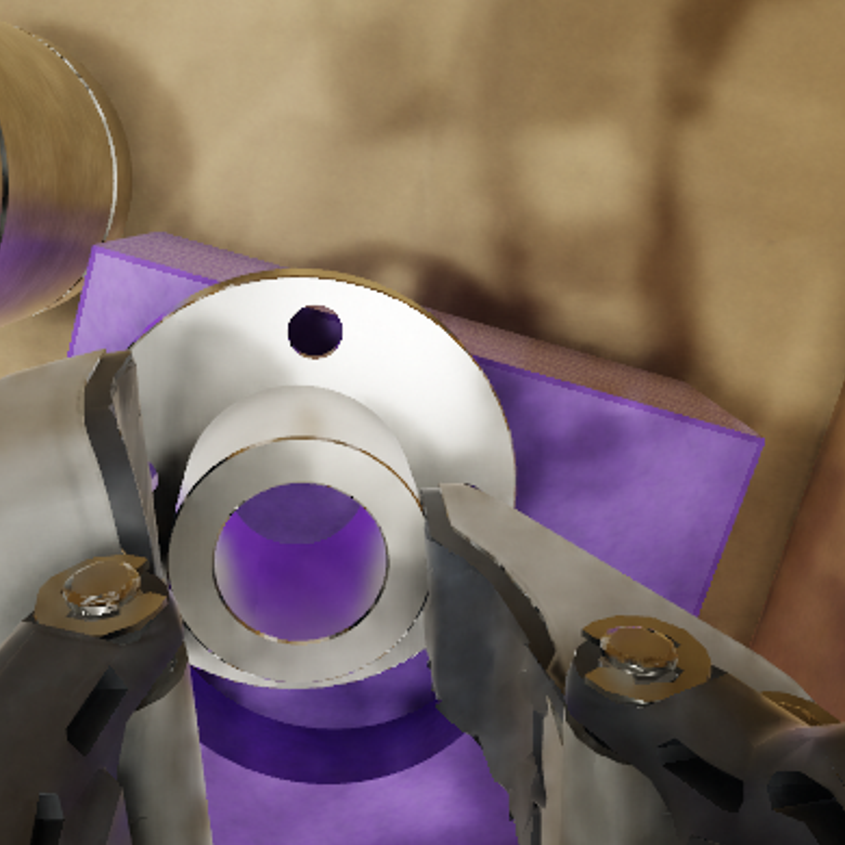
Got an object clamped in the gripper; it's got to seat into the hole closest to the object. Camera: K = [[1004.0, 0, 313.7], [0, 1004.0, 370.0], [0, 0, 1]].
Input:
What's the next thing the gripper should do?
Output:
Swing the object's rear end 7 degrees left and 2 degrees toward the camera, pivoting on its leading end. Move the object 6.9 mm right and 21.0 mm away from the camera. Then push it straight in.
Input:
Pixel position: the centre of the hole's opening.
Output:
(317, 599)
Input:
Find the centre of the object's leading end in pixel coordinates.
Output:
(297, 477)
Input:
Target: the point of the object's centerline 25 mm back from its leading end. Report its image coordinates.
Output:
(300, 559)
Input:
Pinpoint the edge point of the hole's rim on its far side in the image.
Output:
(271, 776)
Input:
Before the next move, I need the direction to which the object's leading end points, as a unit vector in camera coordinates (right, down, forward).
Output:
[-0.03, -0.25, 0.97]
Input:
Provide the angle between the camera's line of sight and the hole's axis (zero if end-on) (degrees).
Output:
24 degrees
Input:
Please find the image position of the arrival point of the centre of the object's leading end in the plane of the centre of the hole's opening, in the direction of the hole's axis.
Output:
(305, 453)
